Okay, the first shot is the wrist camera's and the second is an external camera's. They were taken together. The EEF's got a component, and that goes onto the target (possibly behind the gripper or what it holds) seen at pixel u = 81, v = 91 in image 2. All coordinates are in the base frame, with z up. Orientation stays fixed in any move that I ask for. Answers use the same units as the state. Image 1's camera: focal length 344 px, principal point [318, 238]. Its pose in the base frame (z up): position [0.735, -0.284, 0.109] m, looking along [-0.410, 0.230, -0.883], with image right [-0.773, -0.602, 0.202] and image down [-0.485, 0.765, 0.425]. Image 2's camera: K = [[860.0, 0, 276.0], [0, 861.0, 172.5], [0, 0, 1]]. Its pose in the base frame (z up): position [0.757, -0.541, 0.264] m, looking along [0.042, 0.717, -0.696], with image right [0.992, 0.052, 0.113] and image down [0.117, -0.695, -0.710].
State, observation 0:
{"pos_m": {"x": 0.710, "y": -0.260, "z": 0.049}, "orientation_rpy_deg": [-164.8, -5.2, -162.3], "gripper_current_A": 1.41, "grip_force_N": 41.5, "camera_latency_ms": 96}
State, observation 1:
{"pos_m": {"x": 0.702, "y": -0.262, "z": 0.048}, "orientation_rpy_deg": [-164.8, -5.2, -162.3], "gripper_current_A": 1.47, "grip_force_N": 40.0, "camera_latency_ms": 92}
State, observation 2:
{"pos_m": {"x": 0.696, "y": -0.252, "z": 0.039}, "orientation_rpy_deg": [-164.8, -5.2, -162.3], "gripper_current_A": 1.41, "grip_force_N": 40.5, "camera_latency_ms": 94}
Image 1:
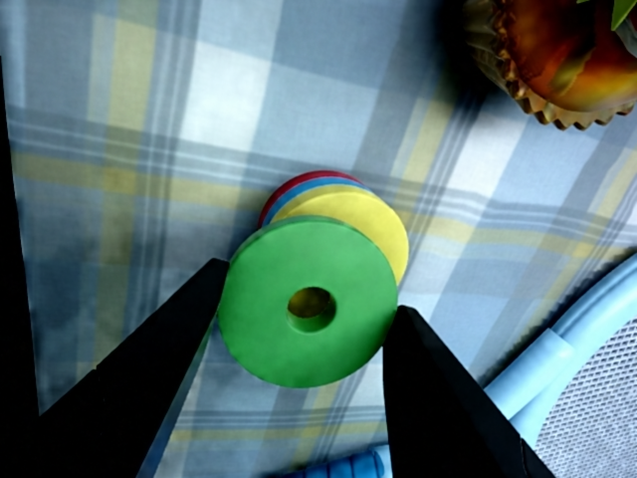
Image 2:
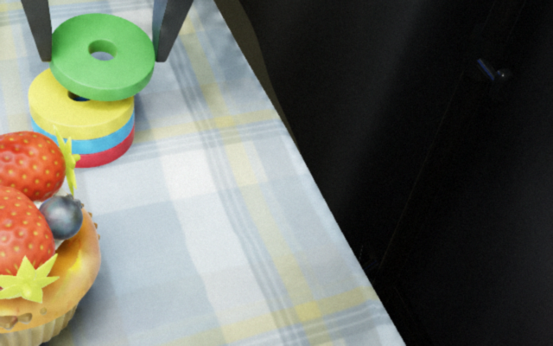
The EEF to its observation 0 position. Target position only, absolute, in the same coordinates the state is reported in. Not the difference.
{"x": 0.710, "y": -0.260, "z": 0.049}
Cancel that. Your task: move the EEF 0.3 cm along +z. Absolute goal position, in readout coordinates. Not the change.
{"x": 0.696, "y": -0.252, "z": 0.042}
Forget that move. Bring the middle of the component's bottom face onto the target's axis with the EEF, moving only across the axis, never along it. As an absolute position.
{"x": 0.689, "y": -0.261, "z": 0.039}
